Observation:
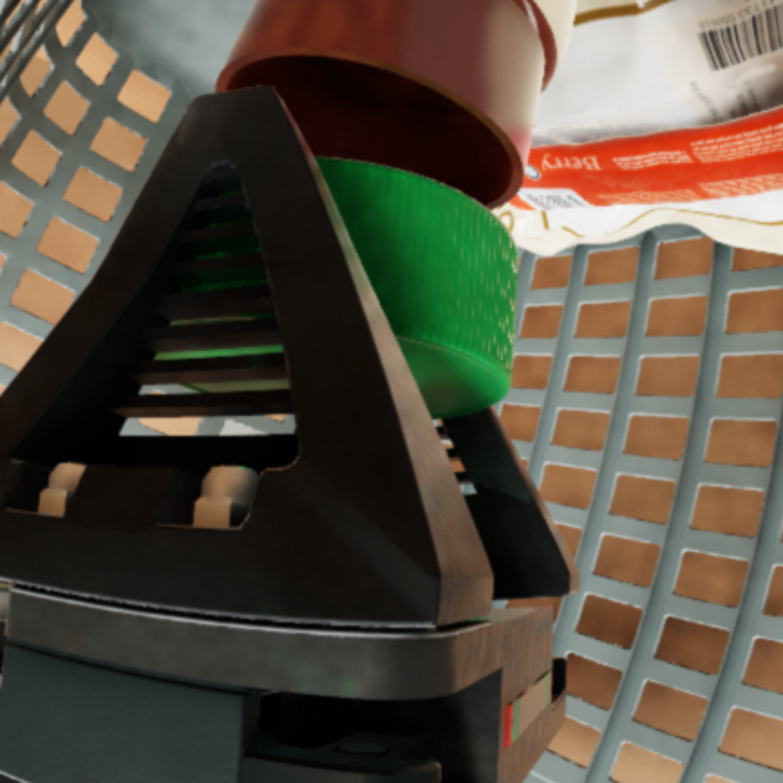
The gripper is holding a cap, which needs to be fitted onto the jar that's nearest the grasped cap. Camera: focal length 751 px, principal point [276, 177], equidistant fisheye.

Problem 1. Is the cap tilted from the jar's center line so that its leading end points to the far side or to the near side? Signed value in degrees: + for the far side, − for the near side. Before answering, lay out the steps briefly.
Leading end at [331, 252]
10 mm back along its center line: [324, 303]
If it were straight, that would be at [312, 302]
The difference has a component of 1.6 px to the near side
At about 1.21 px/mm, that's 1.6 / 1.21 = 1.3 mm
Its rear end leans asin(1.3 / 10) = 7° that way, so its leading end points to the far side
=> +7

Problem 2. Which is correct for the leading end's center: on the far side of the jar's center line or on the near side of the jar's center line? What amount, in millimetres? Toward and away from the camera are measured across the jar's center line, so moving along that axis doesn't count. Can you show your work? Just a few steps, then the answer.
Leading end at [331, 252], jar at [365, 145]
Gap along the axis ≈ 18.6 mm
Pushed straight on, it lands at [362, 163]
Its miss has a component of 17.6 px to the far side
Scale that way ≈ 2.2 px/mm
Offset = 17.6 / 2.2 = 8.0 mm
=> far side, 8.0 mm

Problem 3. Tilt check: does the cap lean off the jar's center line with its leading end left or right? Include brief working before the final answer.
Leading end at [331, 252]
10 mm back along its center line: [324, 303]
If it were straight, that would be at [312, 302]
The difference has a component of 11.5 px right
At about 5.61 px/mm, that's 11.5 / 5.61 = 2.0 mm
Its rear end leans asin(2.0 / 10) = 12° that way, so its leading end points left
=> left
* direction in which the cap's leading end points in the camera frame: [0.14, -0.86, 0.48]
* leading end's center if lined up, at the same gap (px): [331, 238]
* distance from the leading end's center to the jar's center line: 8.1 mm
